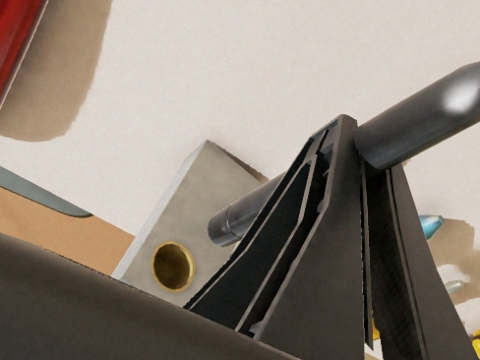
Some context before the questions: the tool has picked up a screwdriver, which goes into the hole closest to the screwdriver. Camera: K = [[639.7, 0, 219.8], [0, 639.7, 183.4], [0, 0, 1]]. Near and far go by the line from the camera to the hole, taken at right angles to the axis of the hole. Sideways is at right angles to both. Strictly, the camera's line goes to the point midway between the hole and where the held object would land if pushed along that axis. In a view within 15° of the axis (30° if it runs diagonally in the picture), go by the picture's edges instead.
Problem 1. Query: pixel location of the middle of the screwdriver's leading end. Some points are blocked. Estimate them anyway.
(221, 230)
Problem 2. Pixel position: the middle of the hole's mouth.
(173, 266)
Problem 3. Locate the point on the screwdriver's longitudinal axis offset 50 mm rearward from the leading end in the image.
(314, 180)
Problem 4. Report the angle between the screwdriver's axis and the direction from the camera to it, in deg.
30°
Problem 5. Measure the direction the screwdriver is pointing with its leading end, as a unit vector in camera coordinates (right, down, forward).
[-0.44, 0.30, 0.85]
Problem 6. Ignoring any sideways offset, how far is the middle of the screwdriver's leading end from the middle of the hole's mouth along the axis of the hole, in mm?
28.8 mm
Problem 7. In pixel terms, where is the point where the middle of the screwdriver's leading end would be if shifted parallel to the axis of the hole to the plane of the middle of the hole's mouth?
(176, 259)
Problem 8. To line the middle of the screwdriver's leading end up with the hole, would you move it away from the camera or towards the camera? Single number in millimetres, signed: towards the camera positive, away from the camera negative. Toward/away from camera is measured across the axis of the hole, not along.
+2.7
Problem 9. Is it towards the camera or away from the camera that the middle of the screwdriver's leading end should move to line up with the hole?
Towards
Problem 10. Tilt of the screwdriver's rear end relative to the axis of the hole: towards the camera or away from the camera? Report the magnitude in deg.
Towards, 9°
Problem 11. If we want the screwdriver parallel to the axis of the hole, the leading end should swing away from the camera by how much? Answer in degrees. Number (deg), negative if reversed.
-9
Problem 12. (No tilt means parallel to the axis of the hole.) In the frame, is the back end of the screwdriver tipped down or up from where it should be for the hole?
down
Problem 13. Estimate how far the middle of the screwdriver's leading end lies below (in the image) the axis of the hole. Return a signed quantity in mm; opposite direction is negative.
-1.2
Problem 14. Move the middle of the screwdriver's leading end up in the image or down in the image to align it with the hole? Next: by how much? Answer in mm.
Down, 1.2 mm
